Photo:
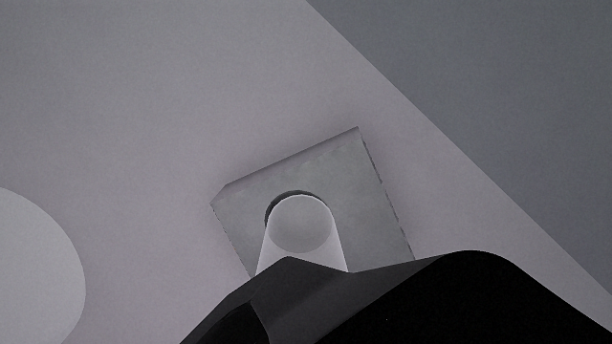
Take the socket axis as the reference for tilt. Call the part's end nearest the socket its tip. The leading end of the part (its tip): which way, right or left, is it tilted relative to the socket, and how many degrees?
Left, 4°
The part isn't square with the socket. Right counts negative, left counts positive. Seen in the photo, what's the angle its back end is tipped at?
-4°
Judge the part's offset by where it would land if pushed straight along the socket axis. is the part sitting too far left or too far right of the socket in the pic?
too far right
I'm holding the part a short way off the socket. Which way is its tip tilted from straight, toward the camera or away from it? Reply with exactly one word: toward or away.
away
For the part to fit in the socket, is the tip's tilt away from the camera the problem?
Yes
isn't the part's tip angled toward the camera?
no
